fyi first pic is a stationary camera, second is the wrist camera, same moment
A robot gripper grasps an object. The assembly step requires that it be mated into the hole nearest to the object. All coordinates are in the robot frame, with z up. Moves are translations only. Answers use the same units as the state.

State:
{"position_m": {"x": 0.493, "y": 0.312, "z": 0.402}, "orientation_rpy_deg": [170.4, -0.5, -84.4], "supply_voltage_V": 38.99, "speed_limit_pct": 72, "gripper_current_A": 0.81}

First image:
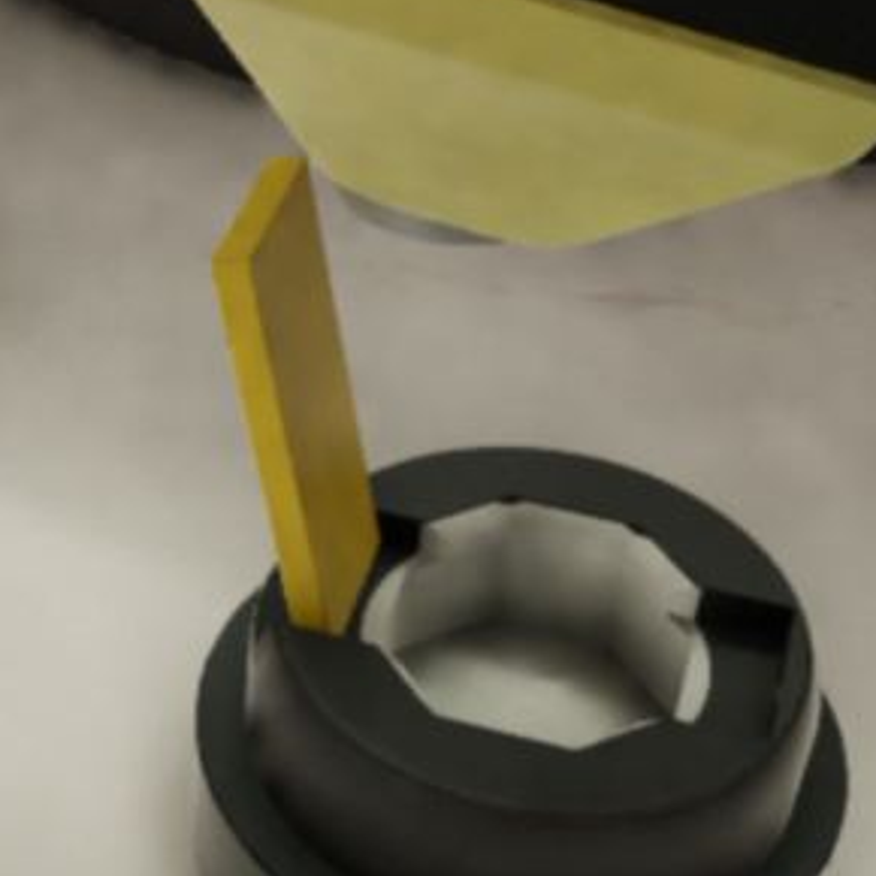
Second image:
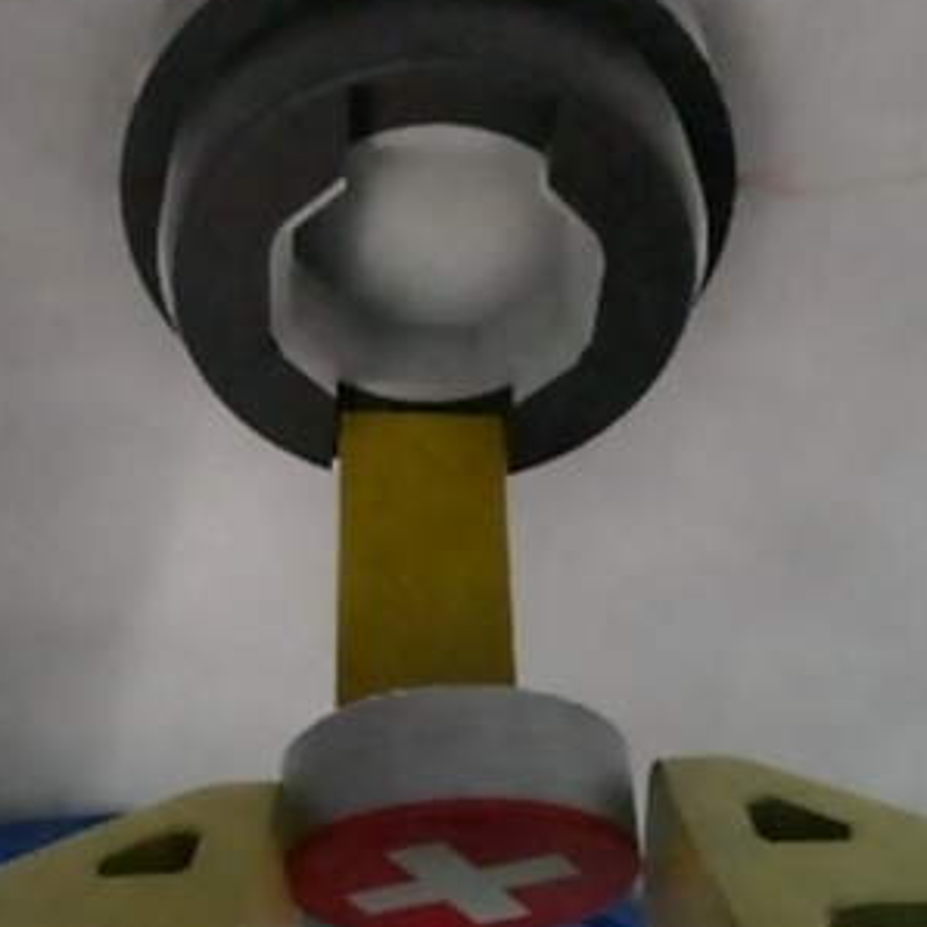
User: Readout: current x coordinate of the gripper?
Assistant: 0.493
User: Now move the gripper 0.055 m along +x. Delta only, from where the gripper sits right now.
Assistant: {"x": 0.055, "y": 0.000, "z": 0.000}
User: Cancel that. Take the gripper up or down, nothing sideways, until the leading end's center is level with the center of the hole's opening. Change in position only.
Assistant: {"x": 0.000, "y": 0.000, "z": -0.039}
